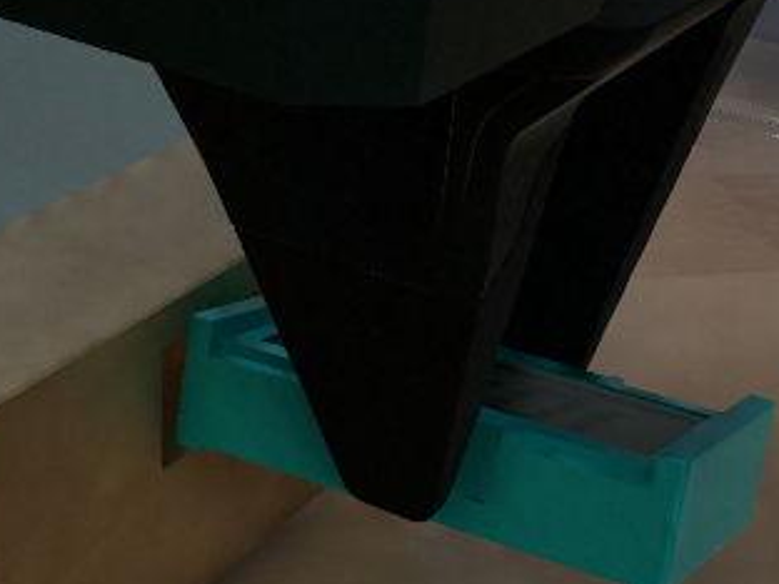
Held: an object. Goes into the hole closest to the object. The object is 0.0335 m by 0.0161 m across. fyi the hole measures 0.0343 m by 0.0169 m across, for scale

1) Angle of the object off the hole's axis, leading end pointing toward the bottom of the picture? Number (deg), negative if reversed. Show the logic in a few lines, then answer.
Leading end at (255, 355)
50 mm back along its center line: (622, 466)
If it were straight, that would be at (618, 479)
The difference has a component of 13.7 px toward the top of the picture
At about 8.69 px/mm, that's 13.7 / 8.69 = 1.6 mm
Its tail end leans asin(1.6 / 50) = 2° that way, so its leading end points toward the bottom of the picture
Answer: 2

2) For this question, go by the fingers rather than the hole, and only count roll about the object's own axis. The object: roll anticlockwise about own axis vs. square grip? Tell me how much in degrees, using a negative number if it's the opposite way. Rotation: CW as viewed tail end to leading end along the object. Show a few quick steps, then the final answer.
Across its leading end, its midline runs from (247, 415) to (264, 293)
Square in the fingers, that would run from (254, 412) to (257, 296)
So it's rolled about 11° clockwise
Answer: -11

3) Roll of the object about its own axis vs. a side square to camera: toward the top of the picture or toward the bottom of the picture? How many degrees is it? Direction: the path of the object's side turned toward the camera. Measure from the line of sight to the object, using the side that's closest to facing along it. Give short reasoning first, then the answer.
Across its leading end, its midline runs from (247, 415) to (264, 293)
Square to the camera, that would run from (236, 416) to (274, 294)
So it's rolled about 18° toward the bottom of the picture
Answer: 18° down

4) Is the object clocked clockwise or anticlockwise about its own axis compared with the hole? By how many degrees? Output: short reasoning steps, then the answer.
Across its leading end, its midline runs from (247, 415) to (264, 293)
Matched to the hole, that would run from (255, 411) to (256, 297)
So it's rolled about 13° clockwise
Answer: 13° clockwise

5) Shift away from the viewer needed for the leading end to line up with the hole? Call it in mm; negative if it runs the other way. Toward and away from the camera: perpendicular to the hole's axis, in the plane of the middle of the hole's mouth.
0.5

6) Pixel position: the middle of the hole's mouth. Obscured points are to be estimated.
(243, 356)

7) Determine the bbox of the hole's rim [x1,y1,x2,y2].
[160, 251, 319, 472]

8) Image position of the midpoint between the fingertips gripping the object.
(456, 436)

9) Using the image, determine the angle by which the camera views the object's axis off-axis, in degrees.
61

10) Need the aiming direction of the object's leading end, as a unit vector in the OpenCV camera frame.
[-0.89, -0.25, 0.38]

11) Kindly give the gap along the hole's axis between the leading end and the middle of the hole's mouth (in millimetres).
1.9

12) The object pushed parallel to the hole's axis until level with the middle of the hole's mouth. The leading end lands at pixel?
(243, 350)
